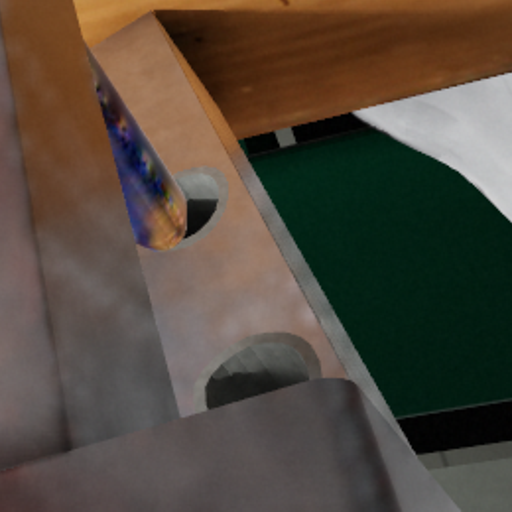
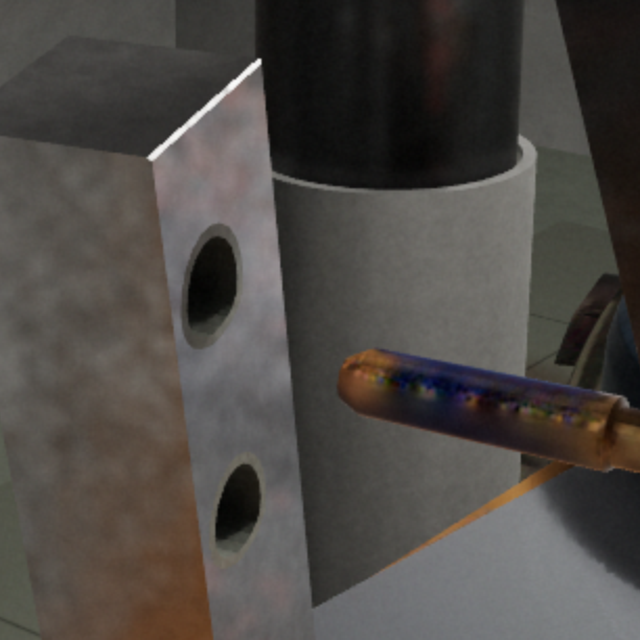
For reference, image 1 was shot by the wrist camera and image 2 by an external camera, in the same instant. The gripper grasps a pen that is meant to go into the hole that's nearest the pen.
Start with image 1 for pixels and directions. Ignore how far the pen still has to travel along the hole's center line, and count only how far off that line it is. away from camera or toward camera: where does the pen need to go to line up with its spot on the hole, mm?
toward camera, 11.6 mm

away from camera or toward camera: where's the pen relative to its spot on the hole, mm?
away from camera, 11.6 mm

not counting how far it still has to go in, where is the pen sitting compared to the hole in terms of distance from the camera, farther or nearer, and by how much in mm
farther, 11.6 mm

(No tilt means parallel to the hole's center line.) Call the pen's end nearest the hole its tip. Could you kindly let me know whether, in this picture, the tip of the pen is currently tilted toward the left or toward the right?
The tip is tilted toward the left.
